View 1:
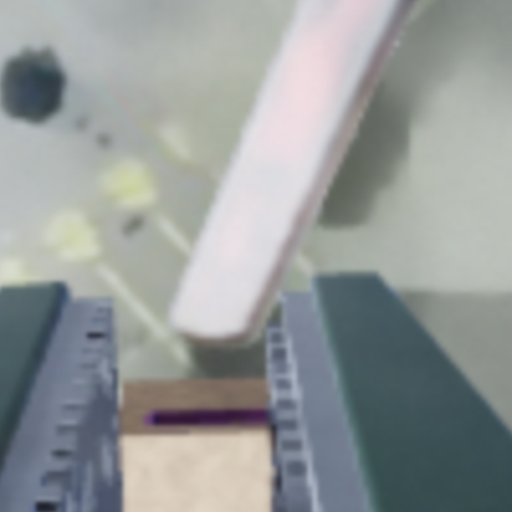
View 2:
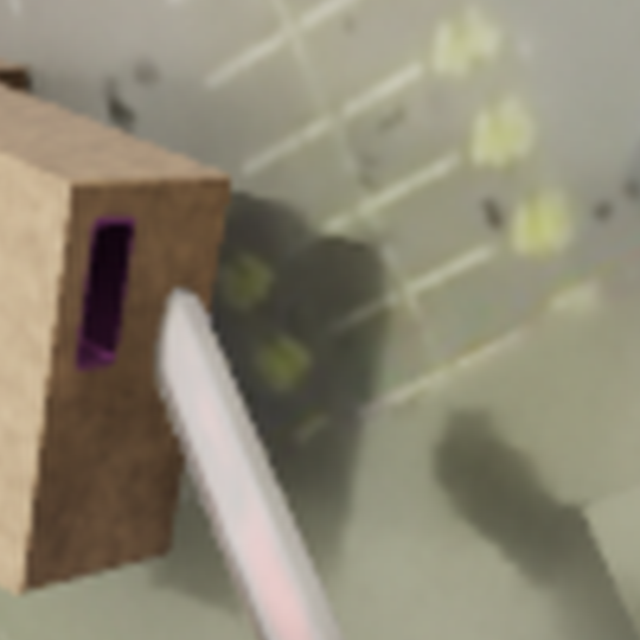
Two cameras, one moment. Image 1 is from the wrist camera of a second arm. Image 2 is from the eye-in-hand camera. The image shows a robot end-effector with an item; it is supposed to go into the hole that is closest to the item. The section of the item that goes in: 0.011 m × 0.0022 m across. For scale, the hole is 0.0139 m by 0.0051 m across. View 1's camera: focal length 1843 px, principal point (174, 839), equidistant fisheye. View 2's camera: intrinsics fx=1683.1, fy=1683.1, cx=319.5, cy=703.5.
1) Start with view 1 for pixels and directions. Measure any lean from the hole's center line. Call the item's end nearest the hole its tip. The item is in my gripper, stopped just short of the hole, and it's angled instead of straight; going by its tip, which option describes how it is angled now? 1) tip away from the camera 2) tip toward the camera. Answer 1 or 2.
1

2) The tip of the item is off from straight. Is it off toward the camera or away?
away

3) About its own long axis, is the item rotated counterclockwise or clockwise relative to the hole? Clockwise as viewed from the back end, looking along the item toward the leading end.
counterclockwise

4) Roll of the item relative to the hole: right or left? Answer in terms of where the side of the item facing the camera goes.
right

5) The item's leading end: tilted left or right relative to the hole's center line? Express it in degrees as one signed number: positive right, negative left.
-19
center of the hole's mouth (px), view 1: (211, 417)
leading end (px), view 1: (206, 342)
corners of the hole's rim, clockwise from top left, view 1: (152, 412), (269, 409), (271, 422), (151, 425)
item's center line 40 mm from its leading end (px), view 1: (327, 67)
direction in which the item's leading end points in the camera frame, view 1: [-0.30, 0.53, 0.80]
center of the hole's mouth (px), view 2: (105, 293)
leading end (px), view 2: (169, 321)
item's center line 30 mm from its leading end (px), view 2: (259, 542)
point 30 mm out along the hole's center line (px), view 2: (330, 399)
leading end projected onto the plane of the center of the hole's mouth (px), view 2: (104, 291)
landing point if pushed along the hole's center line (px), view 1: (208, 417)

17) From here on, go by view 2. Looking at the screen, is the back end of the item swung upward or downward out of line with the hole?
downward
